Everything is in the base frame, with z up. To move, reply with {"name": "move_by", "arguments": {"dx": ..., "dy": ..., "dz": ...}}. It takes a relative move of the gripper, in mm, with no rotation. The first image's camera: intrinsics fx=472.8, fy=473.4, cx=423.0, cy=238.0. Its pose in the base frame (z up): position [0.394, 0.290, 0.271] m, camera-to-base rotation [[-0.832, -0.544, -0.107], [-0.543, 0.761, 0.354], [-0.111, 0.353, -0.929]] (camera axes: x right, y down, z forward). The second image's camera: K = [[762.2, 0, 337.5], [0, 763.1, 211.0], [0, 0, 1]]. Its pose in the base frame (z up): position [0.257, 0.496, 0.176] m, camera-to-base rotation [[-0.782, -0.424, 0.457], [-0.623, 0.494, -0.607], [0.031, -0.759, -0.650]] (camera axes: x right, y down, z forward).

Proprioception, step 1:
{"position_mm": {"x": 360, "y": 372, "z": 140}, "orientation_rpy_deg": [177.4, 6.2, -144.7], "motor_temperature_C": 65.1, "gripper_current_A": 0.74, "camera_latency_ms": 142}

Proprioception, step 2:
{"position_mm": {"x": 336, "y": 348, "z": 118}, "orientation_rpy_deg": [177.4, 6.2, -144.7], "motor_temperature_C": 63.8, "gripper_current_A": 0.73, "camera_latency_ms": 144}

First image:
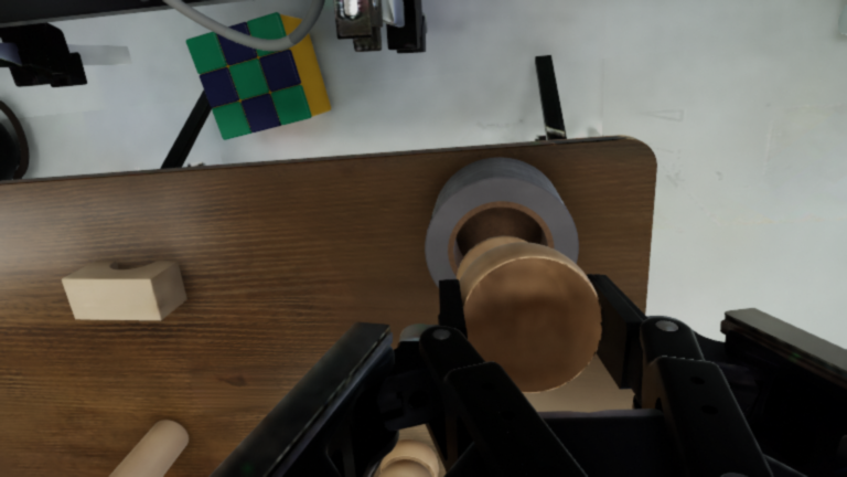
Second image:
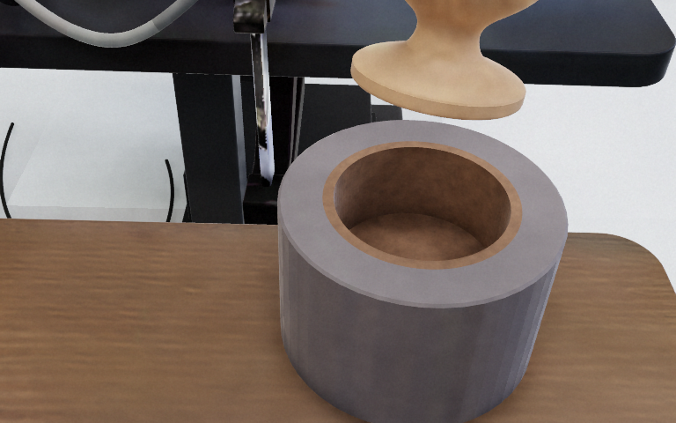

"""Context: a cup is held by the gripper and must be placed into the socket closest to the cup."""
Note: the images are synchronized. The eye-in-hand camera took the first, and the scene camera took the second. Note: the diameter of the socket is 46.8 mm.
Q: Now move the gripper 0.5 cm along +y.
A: {"name": "move_by", "arguments": {"dx": 0, "dy": 5, "dz": 0}}
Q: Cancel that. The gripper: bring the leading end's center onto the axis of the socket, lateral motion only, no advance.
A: {"name": "move_by", "arguments": {"dx": 0, "dy": 0, "dz": 0}}
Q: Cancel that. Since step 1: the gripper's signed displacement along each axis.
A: {"x": -24, "y": -24, "z": -22}
